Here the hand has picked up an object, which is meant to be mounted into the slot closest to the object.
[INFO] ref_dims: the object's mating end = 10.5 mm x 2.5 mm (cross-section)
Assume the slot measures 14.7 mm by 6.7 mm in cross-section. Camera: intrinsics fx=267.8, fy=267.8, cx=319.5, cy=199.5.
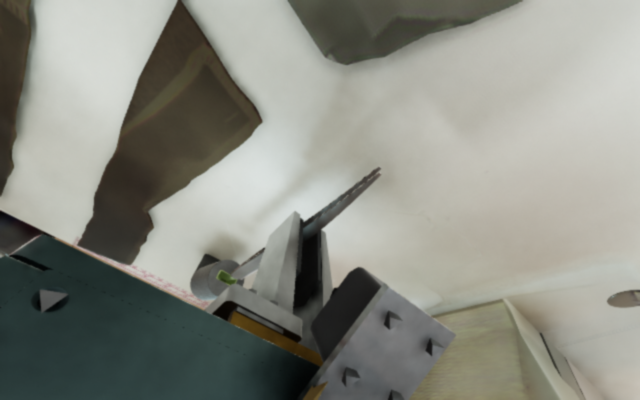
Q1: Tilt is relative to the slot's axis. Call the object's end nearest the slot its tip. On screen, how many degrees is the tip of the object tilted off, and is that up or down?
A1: 12°, down
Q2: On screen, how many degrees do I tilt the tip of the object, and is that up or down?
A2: 12°, up
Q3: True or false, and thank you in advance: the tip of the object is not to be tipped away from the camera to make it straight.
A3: False
